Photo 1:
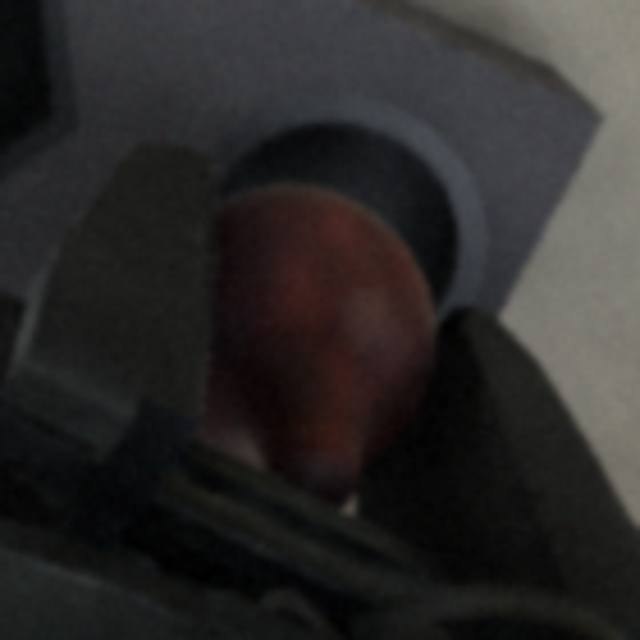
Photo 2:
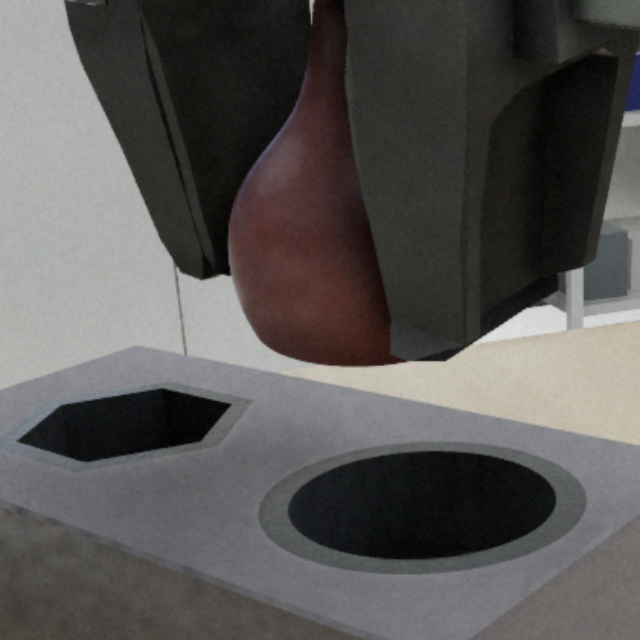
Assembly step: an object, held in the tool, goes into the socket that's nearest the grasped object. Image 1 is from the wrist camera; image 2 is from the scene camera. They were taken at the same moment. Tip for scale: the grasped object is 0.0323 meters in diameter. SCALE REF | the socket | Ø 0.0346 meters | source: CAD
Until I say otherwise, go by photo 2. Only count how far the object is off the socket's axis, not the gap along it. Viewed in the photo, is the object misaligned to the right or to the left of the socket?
Left

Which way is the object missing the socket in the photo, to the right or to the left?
It's missing it to the left.

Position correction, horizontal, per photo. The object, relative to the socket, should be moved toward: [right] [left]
Right

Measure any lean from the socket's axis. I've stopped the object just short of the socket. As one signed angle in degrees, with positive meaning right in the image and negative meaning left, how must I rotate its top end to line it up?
-2°

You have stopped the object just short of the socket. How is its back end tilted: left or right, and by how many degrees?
Right, 2°

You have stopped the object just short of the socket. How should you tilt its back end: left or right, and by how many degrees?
Left, 2°

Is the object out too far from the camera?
Yes

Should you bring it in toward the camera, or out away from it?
In toward the camera

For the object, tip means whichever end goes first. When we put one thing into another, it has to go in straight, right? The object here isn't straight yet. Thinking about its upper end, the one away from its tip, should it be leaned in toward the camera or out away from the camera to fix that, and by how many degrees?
Out away from the camera, 9 degrees.
